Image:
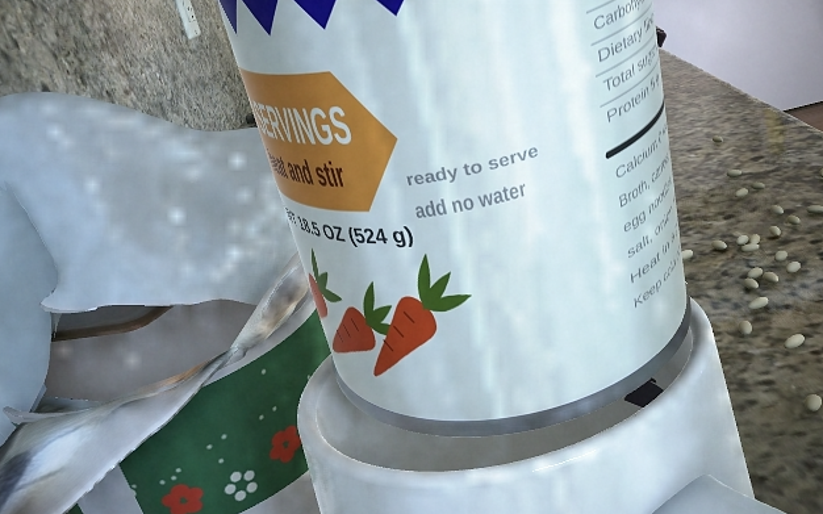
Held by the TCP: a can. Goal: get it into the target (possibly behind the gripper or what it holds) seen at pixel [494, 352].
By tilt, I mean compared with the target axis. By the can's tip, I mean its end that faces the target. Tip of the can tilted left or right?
Left
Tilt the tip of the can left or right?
Right
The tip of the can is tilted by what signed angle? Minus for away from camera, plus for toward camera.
-6°
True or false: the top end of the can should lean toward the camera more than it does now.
False
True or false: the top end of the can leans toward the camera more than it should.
True
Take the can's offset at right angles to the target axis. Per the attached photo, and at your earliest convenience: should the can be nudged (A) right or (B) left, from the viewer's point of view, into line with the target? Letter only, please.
B
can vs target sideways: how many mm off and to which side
3.9 mm, right
